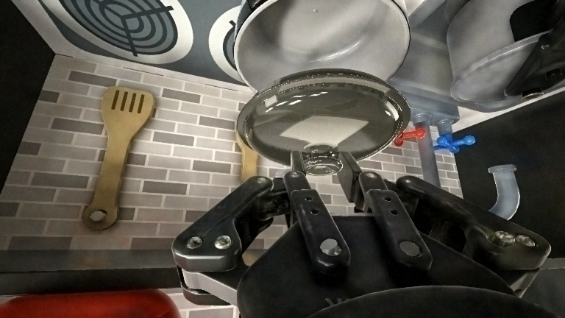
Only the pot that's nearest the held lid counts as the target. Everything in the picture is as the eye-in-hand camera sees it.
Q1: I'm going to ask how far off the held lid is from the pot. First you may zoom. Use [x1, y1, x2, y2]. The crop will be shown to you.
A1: [190, 0, 480, 290]
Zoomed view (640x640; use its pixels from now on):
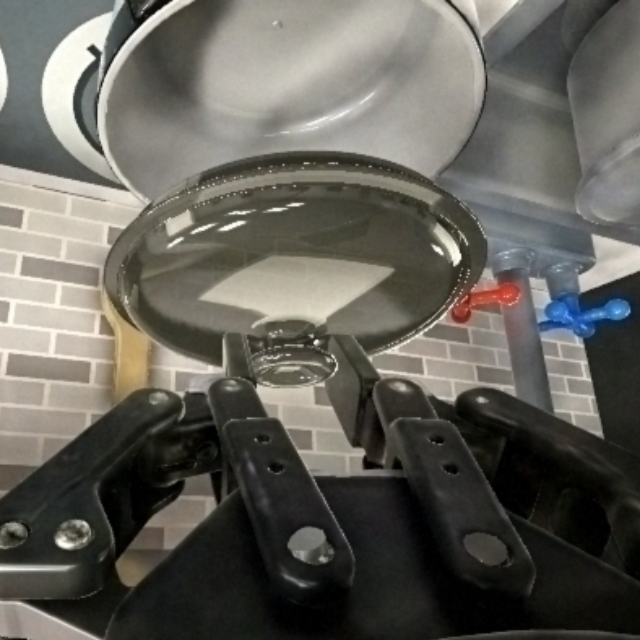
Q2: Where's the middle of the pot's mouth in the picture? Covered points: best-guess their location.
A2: (280, 147)
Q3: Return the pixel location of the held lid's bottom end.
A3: (284, 270)
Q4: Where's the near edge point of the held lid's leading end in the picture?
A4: (280, 150)
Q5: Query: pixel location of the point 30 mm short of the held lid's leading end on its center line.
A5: (288, 349)
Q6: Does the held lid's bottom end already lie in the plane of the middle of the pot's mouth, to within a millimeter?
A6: No
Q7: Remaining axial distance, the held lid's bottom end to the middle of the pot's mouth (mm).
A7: 38.3 mm
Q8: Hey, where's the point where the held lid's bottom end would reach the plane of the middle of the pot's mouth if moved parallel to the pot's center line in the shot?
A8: (281, 176)
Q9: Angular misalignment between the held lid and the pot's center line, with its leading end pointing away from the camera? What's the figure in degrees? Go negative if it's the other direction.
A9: +5
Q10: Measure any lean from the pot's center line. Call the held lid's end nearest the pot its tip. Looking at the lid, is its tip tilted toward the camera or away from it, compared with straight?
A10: away
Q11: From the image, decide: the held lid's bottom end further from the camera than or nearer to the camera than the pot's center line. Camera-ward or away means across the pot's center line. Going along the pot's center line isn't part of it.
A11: Further
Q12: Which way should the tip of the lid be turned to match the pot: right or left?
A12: Right
